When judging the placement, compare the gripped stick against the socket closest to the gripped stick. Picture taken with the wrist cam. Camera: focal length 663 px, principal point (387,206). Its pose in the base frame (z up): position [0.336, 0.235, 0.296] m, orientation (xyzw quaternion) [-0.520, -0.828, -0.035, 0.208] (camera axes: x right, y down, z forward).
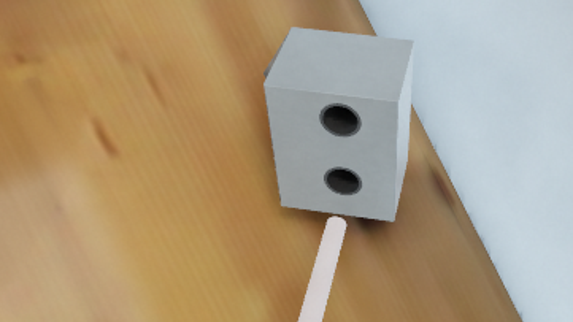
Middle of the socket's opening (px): (342,181)
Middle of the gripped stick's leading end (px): (336,222)
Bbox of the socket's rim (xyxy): [326, 169, 359, 193]
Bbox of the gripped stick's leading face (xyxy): [327, 215, 346, 229]
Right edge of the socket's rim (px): (358,186)
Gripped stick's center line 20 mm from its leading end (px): (325,263)
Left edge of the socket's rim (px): (327,176)
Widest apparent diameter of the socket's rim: 33 px
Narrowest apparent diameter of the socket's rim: 23 px
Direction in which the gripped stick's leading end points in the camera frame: [0.14, -0.68, 0.72]
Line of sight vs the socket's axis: 46°
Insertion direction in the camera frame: [0.17, -0.72, 0.68]
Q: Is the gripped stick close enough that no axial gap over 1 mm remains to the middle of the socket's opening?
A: No
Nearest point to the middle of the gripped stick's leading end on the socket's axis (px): (327,233)
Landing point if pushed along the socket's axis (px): (352,171)
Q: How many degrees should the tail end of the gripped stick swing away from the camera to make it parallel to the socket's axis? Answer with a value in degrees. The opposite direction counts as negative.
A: 4
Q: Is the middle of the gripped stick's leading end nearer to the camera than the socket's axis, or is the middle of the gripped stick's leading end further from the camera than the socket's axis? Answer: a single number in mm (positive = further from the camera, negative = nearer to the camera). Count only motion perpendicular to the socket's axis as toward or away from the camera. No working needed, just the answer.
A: -7
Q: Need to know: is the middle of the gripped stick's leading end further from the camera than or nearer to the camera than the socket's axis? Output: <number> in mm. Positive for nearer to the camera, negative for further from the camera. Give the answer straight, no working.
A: 7
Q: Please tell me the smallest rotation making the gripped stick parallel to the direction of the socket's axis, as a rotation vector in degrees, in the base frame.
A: [0, 4, 0]
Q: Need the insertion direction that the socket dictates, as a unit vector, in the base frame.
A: [-0.90, 0.00, -0.44]
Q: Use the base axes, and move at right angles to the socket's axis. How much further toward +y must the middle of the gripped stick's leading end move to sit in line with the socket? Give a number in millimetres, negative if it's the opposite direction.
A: 0
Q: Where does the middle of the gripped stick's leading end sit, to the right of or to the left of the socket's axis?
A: Right
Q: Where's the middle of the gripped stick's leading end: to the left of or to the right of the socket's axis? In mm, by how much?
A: 2 mm right
